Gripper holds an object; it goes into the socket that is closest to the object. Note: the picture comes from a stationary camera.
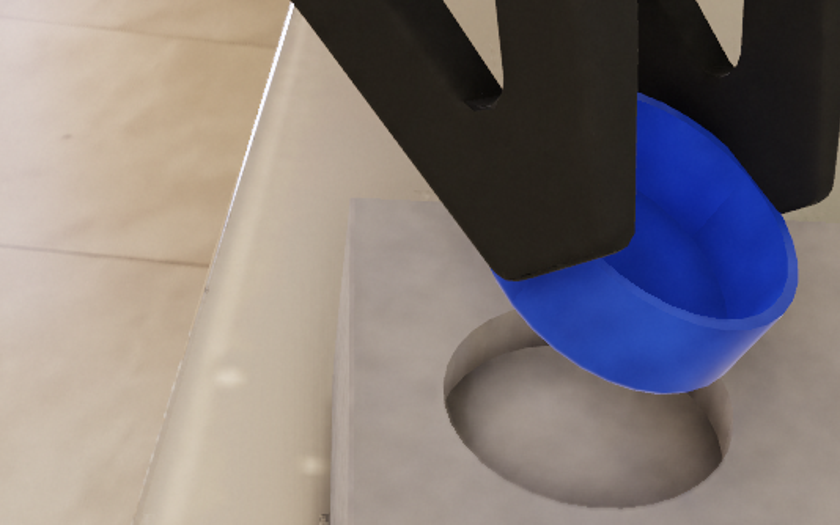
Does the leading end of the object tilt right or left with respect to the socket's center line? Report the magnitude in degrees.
Left, 23°
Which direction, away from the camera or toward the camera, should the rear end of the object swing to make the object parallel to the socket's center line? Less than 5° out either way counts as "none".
none
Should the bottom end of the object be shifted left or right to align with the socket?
Right
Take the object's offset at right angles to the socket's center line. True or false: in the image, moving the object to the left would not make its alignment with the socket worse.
False
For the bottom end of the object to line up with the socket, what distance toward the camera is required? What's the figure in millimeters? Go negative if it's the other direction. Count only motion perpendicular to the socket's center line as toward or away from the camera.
-12.0
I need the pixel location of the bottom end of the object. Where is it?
[605, 274]
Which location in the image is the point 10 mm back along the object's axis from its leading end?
[661, 207]
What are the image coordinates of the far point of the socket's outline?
[607, 306]
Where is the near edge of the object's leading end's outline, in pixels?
[582, 377]
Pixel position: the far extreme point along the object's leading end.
[624, 186]
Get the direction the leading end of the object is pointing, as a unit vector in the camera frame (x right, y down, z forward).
[-0.52, 0.70, 0.50]
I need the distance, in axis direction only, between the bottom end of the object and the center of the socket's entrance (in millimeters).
26.4 mm
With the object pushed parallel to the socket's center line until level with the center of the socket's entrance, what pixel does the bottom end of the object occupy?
[565, 474]
